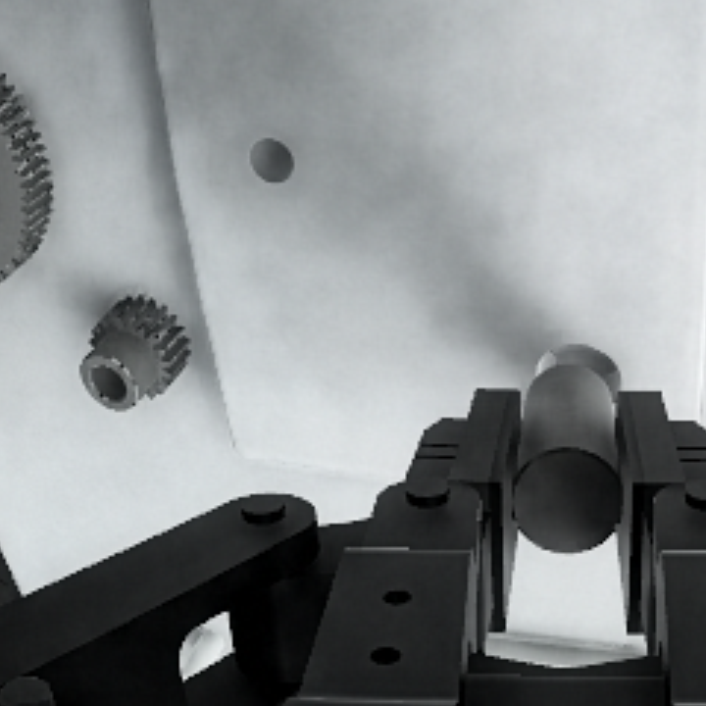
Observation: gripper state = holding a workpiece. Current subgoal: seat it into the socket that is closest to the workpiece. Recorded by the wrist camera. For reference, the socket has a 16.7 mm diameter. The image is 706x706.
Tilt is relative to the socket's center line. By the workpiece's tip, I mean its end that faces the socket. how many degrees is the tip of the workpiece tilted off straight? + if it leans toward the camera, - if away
-22.0°
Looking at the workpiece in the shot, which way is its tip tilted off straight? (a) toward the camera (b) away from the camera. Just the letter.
b
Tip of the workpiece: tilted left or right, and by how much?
Left by 4.2°
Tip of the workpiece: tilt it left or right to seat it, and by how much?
Right by 4.2°
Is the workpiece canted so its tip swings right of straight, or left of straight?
Left
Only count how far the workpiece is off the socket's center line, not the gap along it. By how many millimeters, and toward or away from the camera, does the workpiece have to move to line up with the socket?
2.7 mm away from the camera.
